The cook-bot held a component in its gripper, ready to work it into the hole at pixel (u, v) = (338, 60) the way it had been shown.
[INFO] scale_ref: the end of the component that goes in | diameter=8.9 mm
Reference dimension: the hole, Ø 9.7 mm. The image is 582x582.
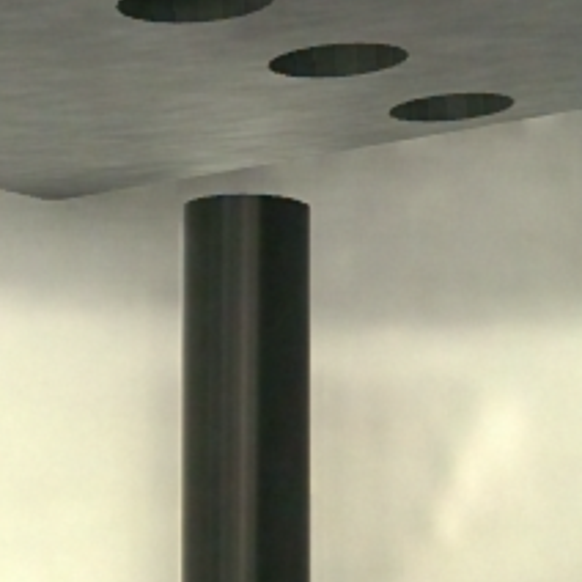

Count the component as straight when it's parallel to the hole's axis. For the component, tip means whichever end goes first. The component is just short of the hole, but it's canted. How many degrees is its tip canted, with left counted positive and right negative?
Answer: -4°
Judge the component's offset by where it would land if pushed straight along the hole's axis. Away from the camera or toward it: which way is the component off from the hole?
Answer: away
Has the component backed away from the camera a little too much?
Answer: Yes
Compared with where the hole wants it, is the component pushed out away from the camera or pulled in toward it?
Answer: Pushed out
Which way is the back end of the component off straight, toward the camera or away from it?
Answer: Toward the camera, by 2°.
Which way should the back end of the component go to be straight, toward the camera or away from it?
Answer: Away from the camera, by 2°.
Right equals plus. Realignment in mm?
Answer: 7 mm
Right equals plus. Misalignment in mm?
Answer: -7 mm
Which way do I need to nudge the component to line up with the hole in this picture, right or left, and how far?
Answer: Right, 7 mm
